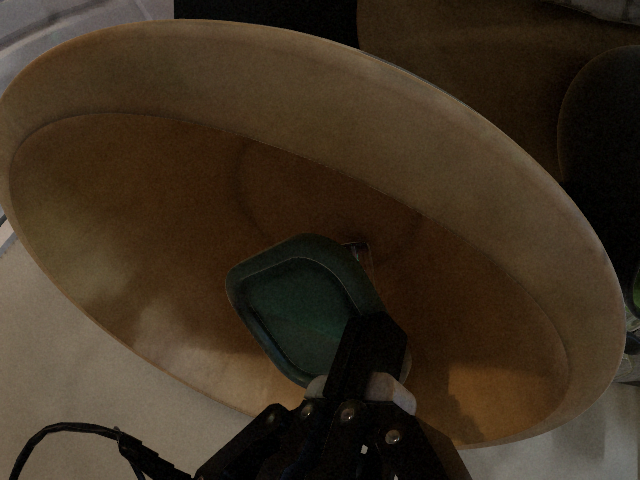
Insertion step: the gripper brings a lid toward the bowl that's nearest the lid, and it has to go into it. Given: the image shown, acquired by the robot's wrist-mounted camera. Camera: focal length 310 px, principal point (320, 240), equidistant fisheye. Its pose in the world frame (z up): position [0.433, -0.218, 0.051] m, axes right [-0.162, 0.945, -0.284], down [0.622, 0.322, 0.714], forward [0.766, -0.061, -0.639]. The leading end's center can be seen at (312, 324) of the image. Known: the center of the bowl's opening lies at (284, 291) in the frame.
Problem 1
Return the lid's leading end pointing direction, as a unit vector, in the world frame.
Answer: [0.22, 0.29, -0.93]
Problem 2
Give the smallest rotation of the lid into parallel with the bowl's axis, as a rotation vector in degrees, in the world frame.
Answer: [-17, 13, 0]
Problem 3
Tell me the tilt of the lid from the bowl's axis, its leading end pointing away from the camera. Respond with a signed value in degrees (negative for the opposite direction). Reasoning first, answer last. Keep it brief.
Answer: Leading end at (312, 324)
10 mm back along its center line: (302, 336)
If it were straight, that would be at (306, 341)
The difference has a component of 1.5 px toward the camera
At about 0.74 px/mm, that's 1.5 / 0.74 = 2.0 mm
Its tail end leans asin(2.0 / 10) = 12° that way, so its leading end points away from the camera
Answer: 12
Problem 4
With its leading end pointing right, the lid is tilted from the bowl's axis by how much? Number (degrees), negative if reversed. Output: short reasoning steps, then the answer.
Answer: Leading end at (312, 324)
10 mm back along its center line: (302, 336)
If it were straight, that would be at (306, 341)
The difference has a component of 6.0 px left
At about 2.0 px/mm, that's 6.0 / 2.0 = 3.0 mm
Its tail end leans asin(3.0 / 10) = 17° that way, so its leading end points right
Answer: 17
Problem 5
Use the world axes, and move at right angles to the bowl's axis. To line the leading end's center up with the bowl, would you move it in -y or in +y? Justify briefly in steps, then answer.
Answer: Move right ≈ -21.2 mm, along [0.07, 1.00, 0.00]
Move away from the camera ≈ 16.8 mm, along [1.00, -0.07, 0.00]
y: -21.2 × 1.0 + 16.8 × -0.07 = -22.4 mm
Answer: -y
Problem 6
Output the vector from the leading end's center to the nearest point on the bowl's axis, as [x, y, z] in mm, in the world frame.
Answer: [15.4, -22.2, 0.0]
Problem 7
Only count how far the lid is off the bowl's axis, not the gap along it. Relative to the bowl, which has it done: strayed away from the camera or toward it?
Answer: toward
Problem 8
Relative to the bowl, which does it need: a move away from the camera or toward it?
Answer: away
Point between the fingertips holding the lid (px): (378, 326)
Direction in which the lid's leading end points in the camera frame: [0.50, -0.44, 0.75]
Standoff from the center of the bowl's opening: 21.5 mm
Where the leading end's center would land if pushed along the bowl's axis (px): (324, 291)
